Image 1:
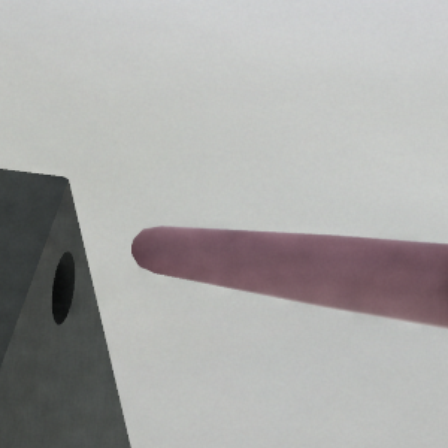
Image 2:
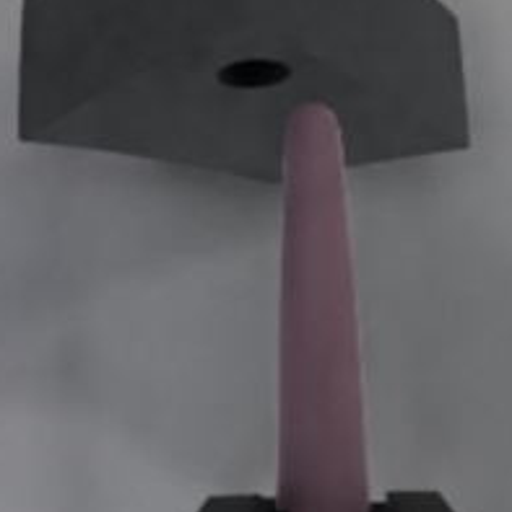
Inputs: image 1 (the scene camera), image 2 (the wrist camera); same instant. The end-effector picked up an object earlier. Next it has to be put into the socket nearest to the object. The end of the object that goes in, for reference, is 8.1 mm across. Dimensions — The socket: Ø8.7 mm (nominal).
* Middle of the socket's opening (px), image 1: (63, 288)
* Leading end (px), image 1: (134, 246)
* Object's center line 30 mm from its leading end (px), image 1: (378, 277)
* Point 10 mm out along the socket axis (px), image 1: (144, 298)
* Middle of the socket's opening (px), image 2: (253, 74)
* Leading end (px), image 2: (312, 106)
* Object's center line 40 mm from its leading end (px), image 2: (322, 455)
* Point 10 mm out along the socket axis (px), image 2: (257, 148)
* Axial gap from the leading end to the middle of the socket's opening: 7 mm
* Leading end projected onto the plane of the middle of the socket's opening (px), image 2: (309, 56)
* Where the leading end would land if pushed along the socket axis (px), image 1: (81, 239)

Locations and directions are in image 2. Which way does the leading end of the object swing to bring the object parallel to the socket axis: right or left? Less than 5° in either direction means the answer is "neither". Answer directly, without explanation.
neither

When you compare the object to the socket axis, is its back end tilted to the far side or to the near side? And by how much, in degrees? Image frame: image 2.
Near side, 1°

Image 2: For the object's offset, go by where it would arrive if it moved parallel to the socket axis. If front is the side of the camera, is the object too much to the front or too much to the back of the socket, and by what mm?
Too much to the front, 4 mm.

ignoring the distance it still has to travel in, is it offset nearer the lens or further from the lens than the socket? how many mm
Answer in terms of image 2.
nearer the lens, 4 mm

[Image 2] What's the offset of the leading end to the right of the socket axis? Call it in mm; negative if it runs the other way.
6

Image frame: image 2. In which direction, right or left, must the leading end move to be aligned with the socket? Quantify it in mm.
Left, 6 mm

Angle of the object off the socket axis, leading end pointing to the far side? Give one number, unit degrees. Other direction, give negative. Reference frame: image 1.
1
